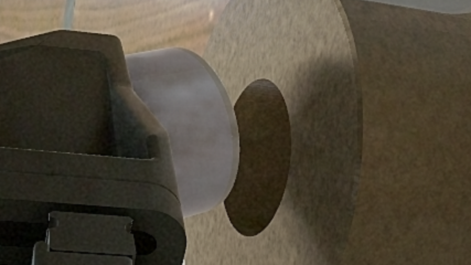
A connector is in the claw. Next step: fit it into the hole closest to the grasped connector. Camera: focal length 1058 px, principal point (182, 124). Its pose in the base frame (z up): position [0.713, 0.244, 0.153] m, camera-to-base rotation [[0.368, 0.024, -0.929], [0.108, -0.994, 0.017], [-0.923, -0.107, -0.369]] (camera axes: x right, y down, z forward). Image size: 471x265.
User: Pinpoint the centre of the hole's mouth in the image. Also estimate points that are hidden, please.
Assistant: (253, 157)
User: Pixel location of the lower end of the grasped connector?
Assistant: (188, 129)
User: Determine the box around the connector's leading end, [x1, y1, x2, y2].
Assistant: [142, 46, 241, 210]
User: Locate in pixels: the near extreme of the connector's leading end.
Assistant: (240, 128)
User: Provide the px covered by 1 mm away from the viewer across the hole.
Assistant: 2.0
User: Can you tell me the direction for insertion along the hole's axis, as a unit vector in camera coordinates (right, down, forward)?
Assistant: [0.92, 0.11, 0.37]
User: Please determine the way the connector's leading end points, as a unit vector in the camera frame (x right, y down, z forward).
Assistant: [0.81, -0.18, 0.56]
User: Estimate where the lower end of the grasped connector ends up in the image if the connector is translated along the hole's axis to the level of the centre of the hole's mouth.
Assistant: (287, 140)
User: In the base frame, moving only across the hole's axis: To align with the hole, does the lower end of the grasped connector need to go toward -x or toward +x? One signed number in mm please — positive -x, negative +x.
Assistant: 15
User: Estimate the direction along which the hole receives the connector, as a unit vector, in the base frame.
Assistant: [0.00, 0.00, -1.00]
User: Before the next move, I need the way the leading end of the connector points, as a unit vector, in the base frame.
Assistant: [-0.23, 0.28, -0.93]
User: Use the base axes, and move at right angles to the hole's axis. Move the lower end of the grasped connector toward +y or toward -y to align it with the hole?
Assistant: -y
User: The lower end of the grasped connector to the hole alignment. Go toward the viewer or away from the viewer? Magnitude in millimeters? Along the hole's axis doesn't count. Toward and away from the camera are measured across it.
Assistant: 15 mm away
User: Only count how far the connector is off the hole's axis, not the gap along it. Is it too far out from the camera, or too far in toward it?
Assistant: Too far in toward the camera, 15 mm.
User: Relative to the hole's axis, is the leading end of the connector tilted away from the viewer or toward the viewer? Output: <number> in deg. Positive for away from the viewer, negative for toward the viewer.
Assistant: 14
